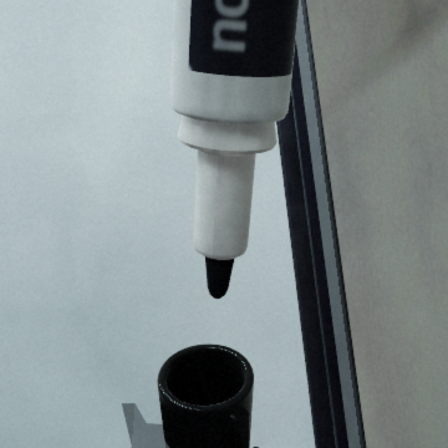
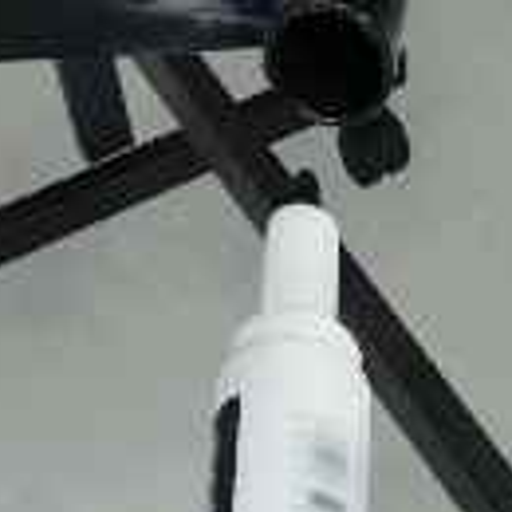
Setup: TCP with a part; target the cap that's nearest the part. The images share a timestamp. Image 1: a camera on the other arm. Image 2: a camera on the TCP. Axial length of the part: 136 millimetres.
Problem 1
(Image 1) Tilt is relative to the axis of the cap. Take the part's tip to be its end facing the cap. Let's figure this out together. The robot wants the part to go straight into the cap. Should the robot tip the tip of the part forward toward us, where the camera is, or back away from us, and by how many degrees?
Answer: Back away from us, 9 degrees.
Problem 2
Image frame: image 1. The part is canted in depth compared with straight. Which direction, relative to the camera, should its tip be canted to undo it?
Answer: Away from the camera
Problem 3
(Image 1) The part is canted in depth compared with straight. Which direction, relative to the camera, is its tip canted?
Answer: Toward the camera
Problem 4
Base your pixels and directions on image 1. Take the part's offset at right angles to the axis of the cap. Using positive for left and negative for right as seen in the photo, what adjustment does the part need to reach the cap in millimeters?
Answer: +2 mm
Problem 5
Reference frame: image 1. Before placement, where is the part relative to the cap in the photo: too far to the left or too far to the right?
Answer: It's too far to the right.
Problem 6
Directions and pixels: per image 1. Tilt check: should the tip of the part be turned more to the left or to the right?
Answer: right
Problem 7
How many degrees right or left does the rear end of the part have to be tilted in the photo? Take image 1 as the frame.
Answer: 4° left.
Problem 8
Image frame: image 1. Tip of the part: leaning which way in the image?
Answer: Left
